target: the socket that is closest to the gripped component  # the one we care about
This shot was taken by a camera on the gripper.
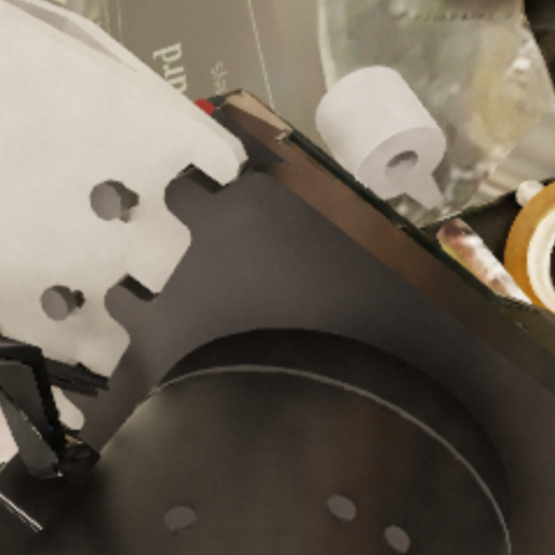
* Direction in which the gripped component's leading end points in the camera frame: [-0.55, -0.72, 0.42]
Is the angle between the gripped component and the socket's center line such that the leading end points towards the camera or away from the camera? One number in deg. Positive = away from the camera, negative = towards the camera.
1
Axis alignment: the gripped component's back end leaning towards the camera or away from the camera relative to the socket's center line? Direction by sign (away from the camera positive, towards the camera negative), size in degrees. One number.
-1
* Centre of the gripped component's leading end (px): [449, 229]
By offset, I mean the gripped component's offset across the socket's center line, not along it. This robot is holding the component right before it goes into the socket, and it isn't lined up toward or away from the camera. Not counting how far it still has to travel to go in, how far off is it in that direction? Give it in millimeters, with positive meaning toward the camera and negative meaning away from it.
-7 mm
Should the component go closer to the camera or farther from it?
Closer
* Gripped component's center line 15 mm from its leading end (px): [477, 265]
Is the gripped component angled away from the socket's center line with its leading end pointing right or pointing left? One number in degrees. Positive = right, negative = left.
-4
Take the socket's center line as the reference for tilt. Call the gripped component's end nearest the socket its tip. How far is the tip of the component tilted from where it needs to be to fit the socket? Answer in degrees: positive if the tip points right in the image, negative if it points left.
-4°
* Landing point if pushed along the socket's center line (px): [410, 172]
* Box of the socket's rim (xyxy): [384, 150, 417, 178]
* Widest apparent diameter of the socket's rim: 39 px
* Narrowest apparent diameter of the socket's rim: 20 px
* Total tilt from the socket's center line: 4°
